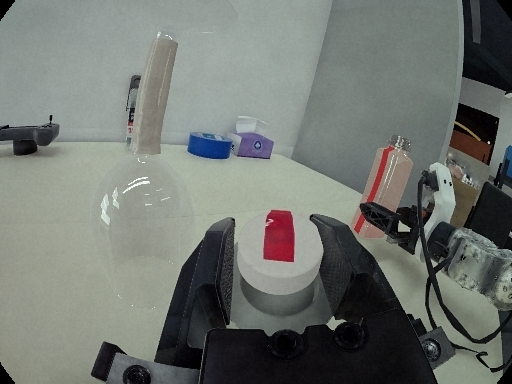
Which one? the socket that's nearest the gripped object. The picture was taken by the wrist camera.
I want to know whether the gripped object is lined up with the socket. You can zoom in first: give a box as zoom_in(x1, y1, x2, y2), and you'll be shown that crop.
zoom_in(170, 180, 350, 360)
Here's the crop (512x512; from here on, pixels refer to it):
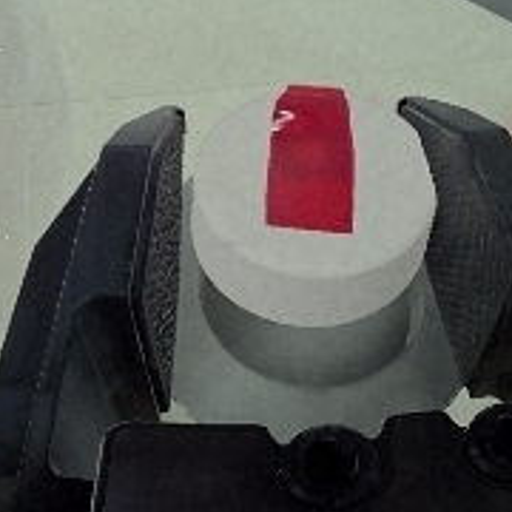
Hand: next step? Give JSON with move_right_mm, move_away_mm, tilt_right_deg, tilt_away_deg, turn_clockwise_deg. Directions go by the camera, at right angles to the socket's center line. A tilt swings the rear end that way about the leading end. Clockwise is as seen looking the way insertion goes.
{"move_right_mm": 3.3, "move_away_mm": -5.2, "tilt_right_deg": 3, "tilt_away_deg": -1, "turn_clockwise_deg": 0}
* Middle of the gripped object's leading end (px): [311, 221]
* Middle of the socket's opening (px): [314, 280]
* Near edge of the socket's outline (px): [285, 385]
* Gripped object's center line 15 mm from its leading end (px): [318, 164]
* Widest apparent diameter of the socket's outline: 228 px
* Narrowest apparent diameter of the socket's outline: 197 px
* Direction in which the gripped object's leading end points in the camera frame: [0.01, 0.80, 0.60]
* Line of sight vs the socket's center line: 29°
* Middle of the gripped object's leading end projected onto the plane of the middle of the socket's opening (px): [303, 252]
